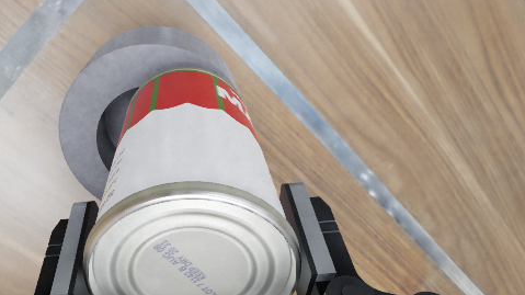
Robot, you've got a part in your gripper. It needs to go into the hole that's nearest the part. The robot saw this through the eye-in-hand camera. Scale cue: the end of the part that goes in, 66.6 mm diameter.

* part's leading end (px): (187, 129)
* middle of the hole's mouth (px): (155, 144)
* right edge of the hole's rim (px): (214, 146)
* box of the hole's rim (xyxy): [96, 85, 214, 192]
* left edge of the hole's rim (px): (95, 142)
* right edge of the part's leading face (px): (249, 131)
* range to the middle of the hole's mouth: 20.9 cm
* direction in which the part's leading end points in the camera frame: [-0.03, -0.59, 0.81]
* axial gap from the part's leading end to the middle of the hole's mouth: 9.7 mm
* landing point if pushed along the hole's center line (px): (187, 122)

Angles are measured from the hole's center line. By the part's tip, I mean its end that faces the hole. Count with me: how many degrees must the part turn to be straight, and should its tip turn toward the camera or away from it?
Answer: 1.7 degrees, away from the camera.

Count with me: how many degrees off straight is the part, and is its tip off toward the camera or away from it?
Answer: 1.7 degrees, toward the camera.

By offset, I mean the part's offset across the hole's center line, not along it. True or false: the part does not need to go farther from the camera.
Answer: False

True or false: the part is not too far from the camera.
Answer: True
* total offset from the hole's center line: 22.5 mm
